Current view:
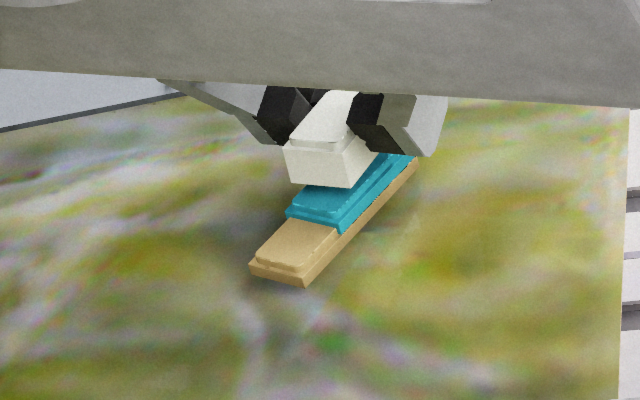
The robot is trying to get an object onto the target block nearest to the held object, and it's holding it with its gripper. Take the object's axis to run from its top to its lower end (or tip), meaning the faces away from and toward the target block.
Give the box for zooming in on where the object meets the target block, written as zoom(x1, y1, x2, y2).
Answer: zoom(230, 60, 470, 300)
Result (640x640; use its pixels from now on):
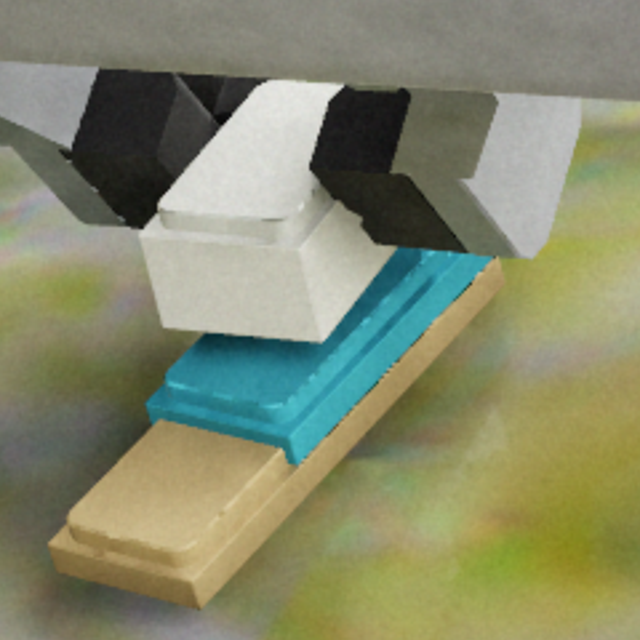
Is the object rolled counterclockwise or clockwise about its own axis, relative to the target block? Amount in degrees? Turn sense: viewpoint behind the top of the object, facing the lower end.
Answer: 9 degrees counterclockwise
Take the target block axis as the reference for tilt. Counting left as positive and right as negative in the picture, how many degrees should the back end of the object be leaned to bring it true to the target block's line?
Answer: 2°
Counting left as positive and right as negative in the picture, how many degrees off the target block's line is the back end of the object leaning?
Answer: -2°
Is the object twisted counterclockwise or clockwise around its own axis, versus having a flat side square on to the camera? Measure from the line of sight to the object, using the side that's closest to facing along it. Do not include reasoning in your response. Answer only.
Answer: clockwise
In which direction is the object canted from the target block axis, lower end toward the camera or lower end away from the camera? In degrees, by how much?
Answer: 3 degrees toward
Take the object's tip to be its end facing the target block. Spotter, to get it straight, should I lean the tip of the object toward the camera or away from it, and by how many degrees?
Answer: Away from the camera, 3°
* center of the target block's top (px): (314, 295)
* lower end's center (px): (303, 260)
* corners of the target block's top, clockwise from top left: (344, 186), (471, 211), (281, 410), (153, 381)
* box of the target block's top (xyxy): [153, 186, 471, 410]
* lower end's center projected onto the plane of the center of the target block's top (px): (313, 295)
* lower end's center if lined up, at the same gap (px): (304, 260)
